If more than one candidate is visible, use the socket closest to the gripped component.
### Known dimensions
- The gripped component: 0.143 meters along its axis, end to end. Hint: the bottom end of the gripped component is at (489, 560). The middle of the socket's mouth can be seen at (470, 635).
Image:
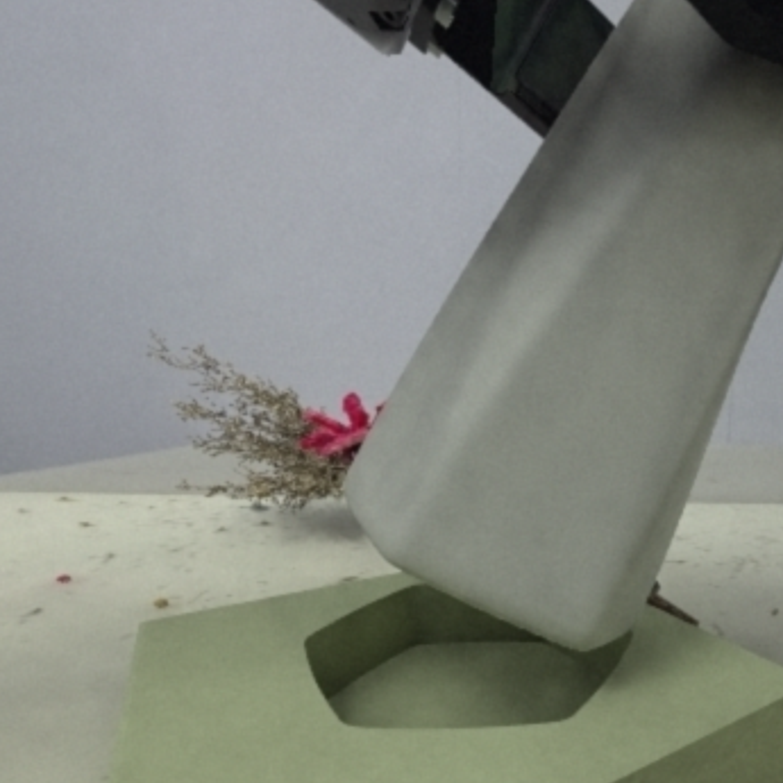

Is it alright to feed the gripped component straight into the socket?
Not yet. Swing the gripped component's back end 27° left, pivoting on its bottom. Shift the gripped component 4.9 mm left and 2.3 mm toward the camera. Then guide it straight in.
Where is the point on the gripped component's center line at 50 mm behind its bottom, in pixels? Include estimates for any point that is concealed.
(587, 363)
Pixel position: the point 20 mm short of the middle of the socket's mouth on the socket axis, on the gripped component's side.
(468, 553)
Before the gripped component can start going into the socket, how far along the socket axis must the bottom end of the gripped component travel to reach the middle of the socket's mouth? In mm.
17.4 mm
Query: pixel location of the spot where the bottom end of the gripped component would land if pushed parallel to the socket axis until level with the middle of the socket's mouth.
(491, 630)
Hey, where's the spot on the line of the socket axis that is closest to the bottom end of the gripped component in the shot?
(468, 564)
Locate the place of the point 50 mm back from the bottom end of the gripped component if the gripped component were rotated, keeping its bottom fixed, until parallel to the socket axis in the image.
(484, 338)
